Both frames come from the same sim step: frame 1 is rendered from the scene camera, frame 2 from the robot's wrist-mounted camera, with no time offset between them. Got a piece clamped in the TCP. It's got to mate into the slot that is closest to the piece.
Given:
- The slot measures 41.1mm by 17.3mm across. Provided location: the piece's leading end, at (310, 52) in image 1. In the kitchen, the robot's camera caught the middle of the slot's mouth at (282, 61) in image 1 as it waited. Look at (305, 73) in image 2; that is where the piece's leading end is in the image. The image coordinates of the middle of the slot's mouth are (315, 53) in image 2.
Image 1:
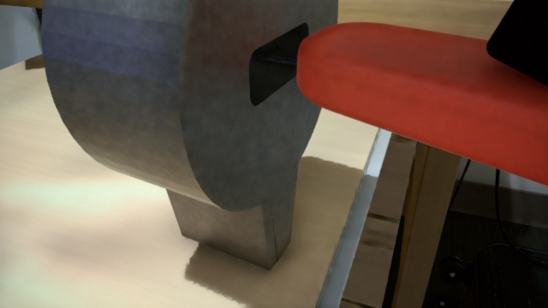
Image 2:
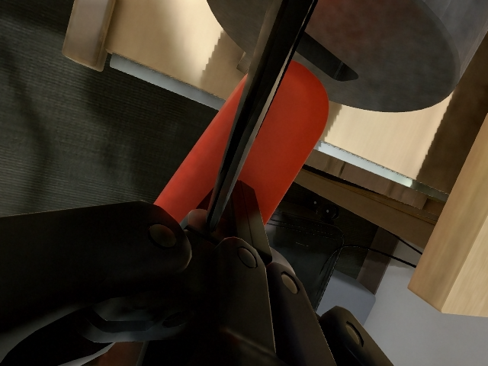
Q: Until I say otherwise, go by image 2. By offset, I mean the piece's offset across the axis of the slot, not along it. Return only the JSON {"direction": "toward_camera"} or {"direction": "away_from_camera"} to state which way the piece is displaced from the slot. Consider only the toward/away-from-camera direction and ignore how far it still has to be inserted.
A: {"direction": "toward_camera"}

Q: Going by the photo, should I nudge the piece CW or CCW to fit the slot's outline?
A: Nudge it 2.1° CW.

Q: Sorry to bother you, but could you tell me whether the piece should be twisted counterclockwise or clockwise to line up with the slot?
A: Clockwise

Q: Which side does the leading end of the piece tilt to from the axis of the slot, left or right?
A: right
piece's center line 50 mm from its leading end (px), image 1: (485, 94)
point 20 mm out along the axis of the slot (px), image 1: (341, 71)
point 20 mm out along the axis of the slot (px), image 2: (292, 98)
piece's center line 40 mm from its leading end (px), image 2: (248, 158)
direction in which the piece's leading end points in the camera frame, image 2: [0.55, -0.83, -0.07]
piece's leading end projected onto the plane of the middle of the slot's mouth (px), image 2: (317, 48)
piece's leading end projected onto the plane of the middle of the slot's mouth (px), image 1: (279, 48)

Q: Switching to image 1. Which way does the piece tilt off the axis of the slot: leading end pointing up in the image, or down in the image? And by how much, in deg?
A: up, 3.8°

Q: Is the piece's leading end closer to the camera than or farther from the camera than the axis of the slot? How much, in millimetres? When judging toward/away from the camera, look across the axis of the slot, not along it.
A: closer, 3.8 mm

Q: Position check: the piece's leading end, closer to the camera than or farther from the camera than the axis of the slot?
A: closer

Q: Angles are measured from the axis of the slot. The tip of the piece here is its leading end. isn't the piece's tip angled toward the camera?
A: no

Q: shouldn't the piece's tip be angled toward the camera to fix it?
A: yes
